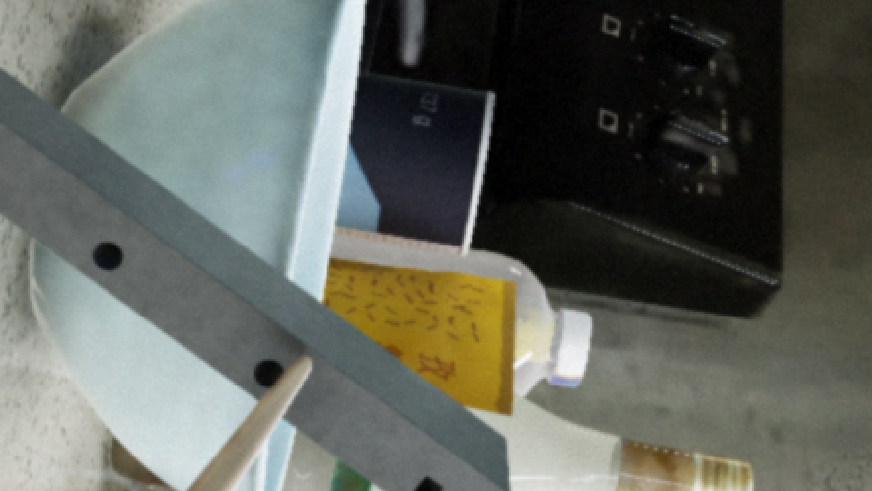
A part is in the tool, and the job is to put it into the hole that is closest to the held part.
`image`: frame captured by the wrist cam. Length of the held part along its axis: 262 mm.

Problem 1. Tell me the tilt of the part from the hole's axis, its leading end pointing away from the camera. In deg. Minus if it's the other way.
0.7

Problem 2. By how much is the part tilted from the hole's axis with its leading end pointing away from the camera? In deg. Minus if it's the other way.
0.7

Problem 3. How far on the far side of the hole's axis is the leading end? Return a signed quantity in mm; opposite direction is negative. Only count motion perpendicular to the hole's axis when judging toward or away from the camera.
-5.7

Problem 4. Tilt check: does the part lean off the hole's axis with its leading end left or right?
right

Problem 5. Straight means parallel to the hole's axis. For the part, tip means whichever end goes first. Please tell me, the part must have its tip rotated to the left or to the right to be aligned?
To the left.

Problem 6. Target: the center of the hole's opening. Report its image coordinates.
(269, 374)

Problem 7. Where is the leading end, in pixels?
(305, 361)

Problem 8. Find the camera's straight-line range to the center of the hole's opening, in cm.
28.5 cm

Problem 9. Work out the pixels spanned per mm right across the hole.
5.0

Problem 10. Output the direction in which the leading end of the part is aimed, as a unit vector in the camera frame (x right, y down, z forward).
[0.20, -0.20, 0.96]

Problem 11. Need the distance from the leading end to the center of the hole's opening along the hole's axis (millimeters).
2.0 mm

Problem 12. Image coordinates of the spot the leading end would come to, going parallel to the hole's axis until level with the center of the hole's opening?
(306, 358)

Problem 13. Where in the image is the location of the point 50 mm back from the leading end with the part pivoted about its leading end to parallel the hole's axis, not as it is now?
(272, 461)
